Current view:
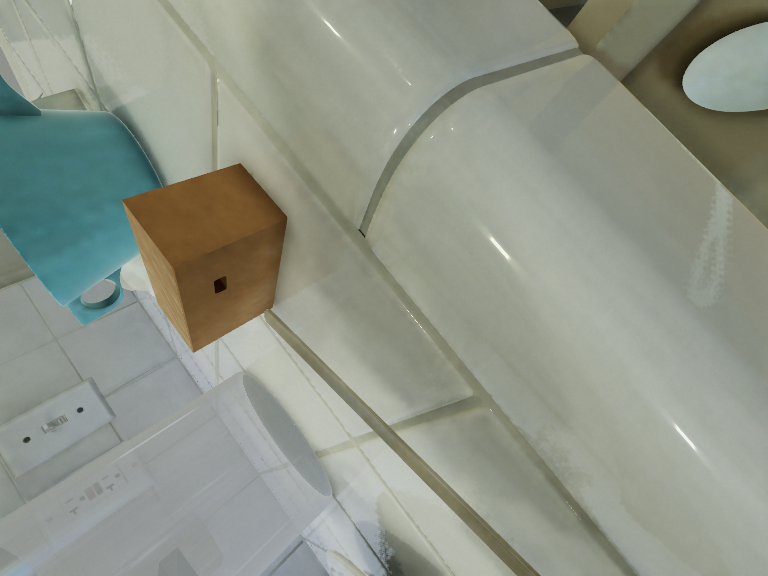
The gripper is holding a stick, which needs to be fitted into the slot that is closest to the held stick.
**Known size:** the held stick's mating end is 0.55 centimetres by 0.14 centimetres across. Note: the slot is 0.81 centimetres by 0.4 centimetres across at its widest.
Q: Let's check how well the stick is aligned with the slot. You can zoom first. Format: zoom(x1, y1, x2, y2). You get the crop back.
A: zoom(150, 180, 380, 410)
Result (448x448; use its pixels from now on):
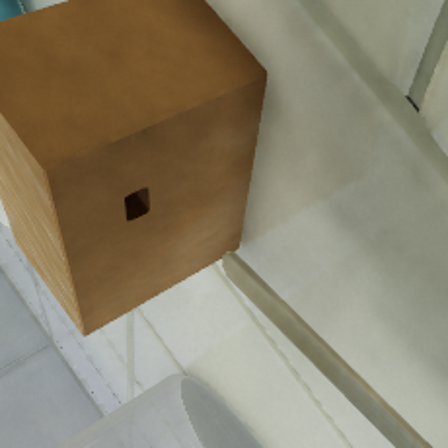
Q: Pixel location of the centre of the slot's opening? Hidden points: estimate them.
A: (137, 204)
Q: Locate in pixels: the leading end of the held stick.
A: (225, 259)
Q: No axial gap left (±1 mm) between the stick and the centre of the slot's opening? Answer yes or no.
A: no
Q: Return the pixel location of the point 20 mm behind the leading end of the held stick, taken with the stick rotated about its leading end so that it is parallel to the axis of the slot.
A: (306, 361)
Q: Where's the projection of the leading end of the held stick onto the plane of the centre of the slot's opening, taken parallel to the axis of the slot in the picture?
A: (159, 175)
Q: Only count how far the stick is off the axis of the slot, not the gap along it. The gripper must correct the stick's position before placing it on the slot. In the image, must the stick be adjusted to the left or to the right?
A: To the left
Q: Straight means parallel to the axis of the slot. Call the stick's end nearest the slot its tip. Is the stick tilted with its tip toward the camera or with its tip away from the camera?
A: It's tilted 12° with its tip away from the camera.
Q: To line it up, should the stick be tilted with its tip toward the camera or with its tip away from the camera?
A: Tilt it 12° with its tip toward the camera.
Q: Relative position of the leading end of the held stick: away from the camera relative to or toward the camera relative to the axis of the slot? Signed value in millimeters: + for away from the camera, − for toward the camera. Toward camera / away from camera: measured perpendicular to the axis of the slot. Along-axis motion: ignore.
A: -4.0
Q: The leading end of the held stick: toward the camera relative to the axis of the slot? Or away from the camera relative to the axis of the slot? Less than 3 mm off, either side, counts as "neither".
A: toward
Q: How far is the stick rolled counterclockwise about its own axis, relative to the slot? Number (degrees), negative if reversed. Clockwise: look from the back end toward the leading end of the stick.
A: -7
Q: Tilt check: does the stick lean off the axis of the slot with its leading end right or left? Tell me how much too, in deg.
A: 5° left
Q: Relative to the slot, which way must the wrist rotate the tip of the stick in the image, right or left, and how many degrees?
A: Right, 5 degrees
